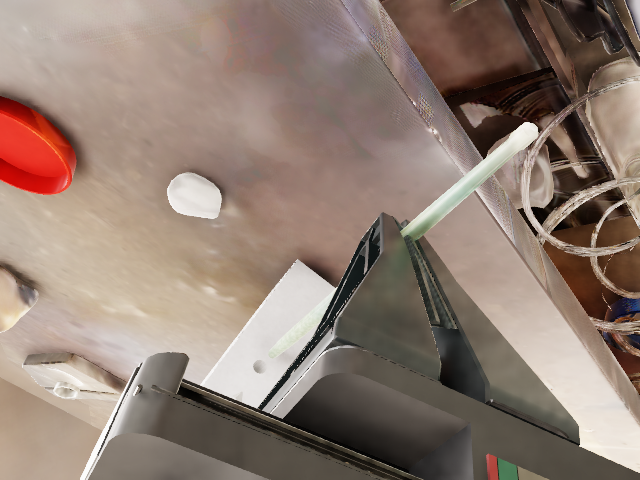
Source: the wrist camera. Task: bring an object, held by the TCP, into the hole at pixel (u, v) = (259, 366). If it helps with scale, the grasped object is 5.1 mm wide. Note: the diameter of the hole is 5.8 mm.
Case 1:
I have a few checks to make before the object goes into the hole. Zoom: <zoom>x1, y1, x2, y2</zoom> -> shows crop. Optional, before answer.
<zoom>240, 300, 340, 400</zoom>
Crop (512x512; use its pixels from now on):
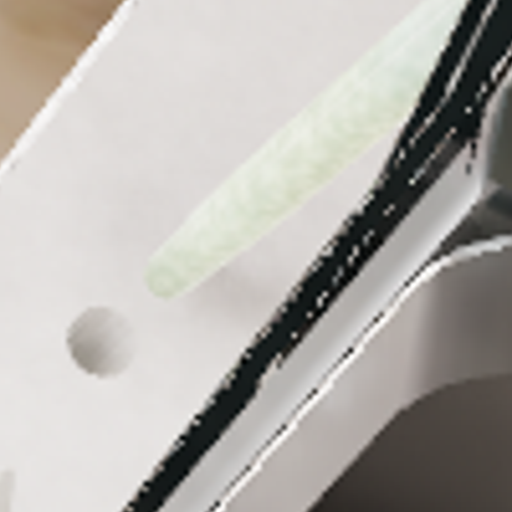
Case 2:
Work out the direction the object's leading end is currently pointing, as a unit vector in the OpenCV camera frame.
[-0.39, 0.44, 0.81]
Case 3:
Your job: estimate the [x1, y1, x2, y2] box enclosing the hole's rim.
[66, 306, 137, 378]
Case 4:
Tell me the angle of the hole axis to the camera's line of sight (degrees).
23.8 deg
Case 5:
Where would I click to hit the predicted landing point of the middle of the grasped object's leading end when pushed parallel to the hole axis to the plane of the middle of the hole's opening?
(150, 291)
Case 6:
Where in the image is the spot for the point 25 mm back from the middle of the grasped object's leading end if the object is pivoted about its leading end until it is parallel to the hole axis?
(268, 178)
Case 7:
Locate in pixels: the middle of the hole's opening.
(102, 341)
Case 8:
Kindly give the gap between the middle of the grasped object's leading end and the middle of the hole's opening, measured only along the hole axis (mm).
3.3 mm
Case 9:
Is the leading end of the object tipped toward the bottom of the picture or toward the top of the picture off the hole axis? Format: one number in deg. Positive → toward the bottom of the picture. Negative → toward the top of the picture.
-0.8
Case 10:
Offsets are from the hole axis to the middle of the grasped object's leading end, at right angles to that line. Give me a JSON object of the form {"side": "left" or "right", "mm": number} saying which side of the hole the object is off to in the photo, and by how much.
{"side": "right", "mm": 3.9}
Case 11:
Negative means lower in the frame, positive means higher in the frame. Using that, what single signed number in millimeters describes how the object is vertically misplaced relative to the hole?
+4.7 mm
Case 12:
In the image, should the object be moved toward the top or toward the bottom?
Bottom
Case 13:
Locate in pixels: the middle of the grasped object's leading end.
(163, 279)
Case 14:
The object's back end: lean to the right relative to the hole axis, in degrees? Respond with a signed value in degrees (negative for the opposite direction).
1.1
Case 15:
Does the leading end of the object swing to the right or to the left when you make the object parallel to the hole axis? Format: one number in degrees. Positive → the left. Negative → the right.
-1.1
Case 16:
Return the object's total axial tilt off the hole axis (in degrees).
1.3 deg
